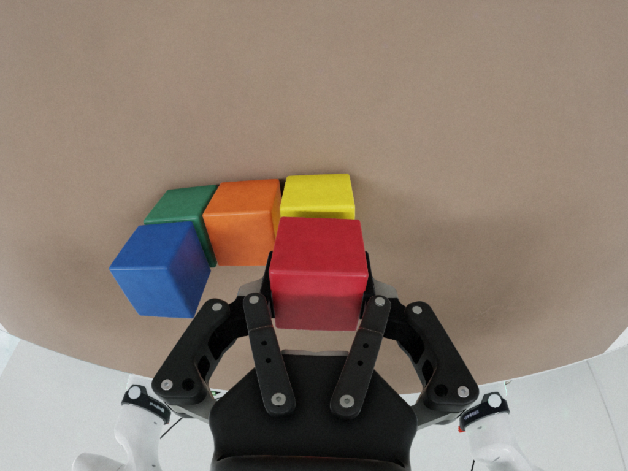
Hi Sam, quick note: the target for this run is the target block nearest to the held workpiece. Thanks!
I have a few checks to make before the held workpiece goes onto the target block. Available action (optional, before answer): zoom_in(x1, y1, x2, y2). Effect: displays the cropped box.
zoom_in(210, 160, 390, 340)
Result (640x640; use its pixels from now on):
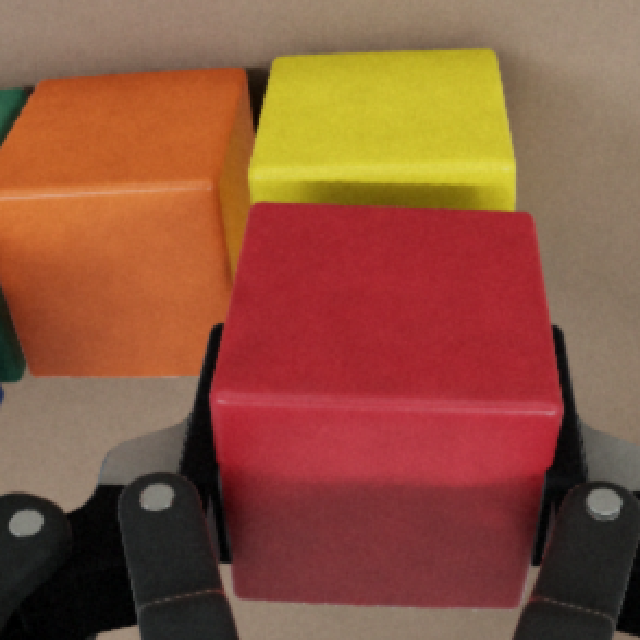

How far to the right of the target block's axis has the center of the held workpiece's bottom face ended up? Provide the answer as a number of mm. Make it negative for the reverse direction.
0.3

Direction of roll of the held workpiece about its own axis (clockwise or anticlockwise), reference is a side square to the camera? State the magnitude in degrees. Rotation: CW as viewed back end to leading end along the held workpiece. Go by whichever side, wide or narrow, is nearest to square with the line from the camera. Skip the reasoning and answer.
clockwise, 1°

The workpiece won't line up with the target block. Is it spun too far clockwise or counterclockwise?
It's spun 4° too far clockwise.

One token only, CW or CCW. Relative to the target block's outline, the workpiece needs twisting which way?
CCW

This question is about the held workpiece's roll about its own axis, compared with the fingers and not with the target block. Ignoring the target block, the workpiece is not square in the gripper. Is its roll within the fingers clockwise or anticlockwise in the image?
Clockwise

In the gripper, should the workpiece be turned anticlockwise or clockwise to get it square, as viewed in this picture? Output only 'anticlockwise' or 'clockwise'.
anticlockwise

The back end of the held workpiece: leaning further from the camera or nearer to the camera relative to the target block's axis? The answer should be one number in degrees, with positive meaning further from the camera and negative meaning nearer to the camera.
0

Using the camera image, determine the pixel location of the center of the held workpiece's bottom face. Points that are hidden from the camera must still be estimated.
(387, 312)

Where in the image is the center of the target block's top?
(386, 275)

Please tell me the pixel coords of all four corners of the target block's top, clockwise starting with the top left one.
(246, 172), (516, 163), (509, 365), (275, 371)

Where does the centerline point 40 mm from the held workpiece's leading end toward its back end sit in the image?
(382, 472)

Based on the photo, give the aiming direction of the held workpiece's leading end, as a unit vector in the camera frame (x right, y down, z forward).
[0.03, -0.60, 0.80]

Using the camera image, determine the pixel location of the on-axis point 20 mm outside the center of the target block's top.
(385, 343)

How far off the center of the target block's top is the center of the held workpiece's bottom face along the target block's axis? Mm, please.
11.6 mm

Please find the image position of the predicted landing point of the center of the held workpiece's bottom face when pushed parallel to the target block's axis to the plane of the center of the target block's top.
(388, 274)

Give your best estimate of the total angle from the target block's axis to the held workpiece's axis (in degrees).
1°
